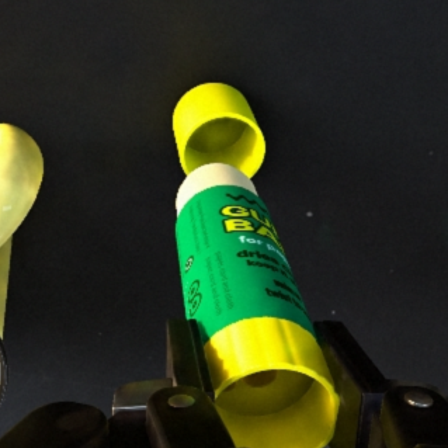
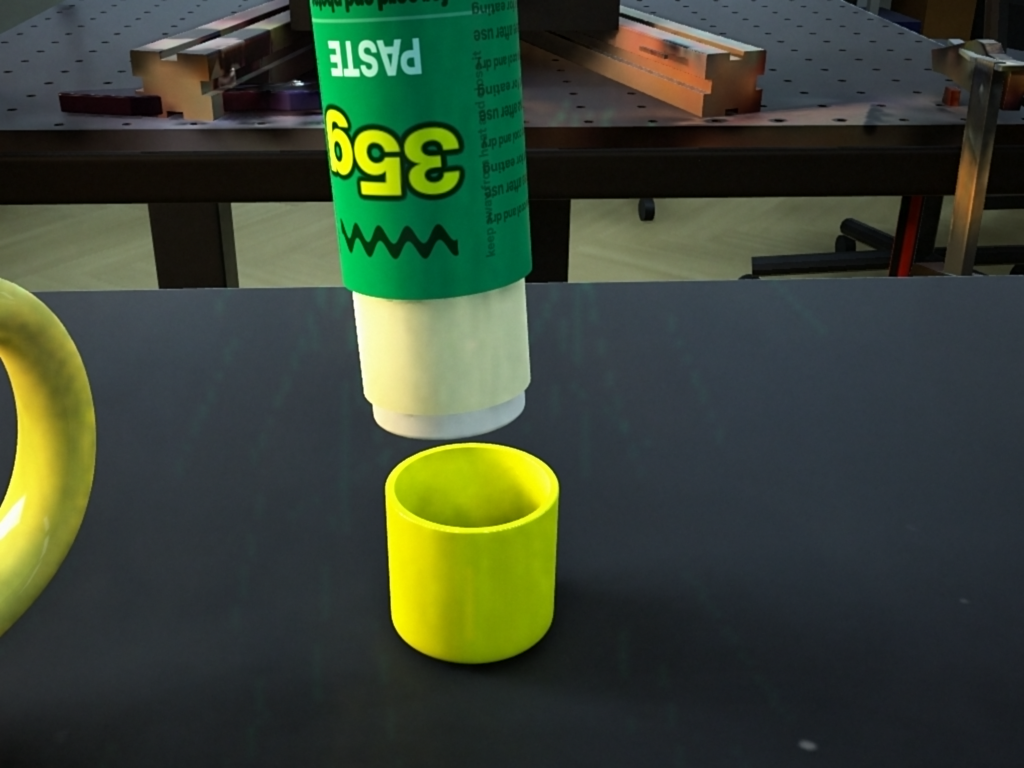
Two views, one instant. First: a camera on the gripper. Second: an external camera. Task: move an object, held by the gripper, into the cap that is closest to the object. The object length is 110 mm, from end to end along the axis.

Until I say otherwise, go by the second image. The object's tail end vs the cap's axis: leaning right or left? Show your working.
Leading end at (450, 411)
50 mm back along its center line: (422, 100)
If it were straight, that would be at (445, 105)
The difference has a component of 23.5 px left
At about 6.82 px/mm, that's 23.5 / 6.82 = 3.4 mm
Its tail end leans asin(3.4 / 50) = 4° that way, so its leading end points right
Answer: left
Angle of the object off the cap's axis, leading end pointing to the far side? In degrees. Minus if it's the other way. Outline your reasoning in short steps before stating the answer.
If it were straight, the object would be seen about 62° from end-on
It's seen about 68° from end-on
Its tail end leans 68 - 62 = 6° to the far side, so its leading end points to the near side
Answer: -6
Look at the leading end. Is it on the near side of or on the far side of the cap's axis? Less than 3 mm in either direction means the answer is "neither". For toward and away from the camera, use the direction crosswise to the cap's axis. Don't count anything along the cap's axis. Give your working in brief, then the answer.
The second image: leading end at (450, 411), cap at (472, 485)
The first image: leading end at (215, 196), cap at (222, 153)
Let g be the gap along the axis, d the offset away from the second image's camera, and s the offset to the right in the second image
s ≈ -3.7 mm
In the second image it looks 12.1 mm out along the axis: 0.86 g + 0.52 d + 0.01 s = 12.1
In the first image it looks 12.9 mm out along the axis: 0.49 g - 0.74 d + 0.46 s = 12.9
Solving: g = 18.6 mm, d = -7.4 mm
Answer: near side
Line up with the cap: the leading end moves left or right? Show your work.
Leading end at (450, 411), cap at (472, 485)
Gap along the axis ≈ 18.7 mm
Pushed straight in, it lands at (451, 507)
Its miss has a component of 21.0 px left
Scale that way ≈ 5.74 px/mm
Offset = 21.0 / 5.74 = 3.7 mm
Answer: right
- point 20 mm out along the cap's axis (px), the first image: (232, 181)
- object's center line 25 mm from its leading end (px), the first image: (223, 230)
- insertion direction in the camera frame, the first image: [-0.11, -0.59, 0.80]
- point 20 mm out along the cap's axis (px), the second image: (471, 383)
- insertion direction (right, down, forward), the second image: [-0.01, 0.90, 0.44]
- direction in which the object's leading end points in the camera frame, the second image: [0.06, 0.93, 0.36]
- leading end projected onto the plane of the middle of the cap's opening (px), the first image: (207, 169)
